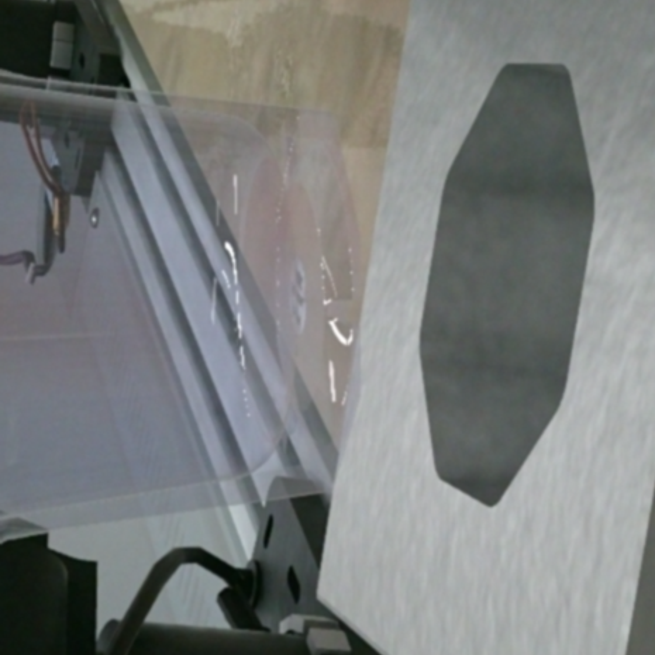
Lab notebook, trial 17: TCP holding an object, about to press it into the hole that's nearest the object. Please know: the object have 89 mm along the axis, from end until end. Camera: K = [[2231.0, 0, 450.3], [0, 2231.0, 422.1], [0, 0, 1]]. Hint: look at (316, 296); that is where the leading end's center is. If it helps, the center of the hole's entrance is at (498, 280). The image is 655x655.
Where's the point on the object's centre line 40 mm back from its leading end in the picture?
(67, 300)

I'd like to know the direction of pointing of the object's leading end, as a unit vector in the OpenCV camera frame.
[0.96, -0.03, 0.28]

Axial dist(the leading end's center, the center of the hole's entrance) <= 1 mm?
no

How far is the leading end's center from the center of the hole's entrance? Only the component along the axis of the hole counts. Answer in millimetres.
31.1 mm

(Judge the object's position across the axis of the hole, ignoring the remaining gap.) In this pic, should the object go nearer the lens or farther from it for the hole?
Farther

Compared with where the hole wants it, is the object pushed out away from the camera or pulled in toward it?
Pulled in

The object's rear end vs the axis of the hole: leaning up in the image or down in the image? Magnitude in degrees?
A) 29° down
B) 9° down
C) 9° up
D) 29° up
B

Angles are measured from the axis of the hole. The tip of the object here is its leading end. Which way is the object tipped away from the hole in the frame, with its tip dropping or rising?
rising

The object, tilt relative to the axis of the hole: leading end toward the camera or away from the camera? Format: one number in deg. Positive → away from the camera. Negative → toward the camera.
-3

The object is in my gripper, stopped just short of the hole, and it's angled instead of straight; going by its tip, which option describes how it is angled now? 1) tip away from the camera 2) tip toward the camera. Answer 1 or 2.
2
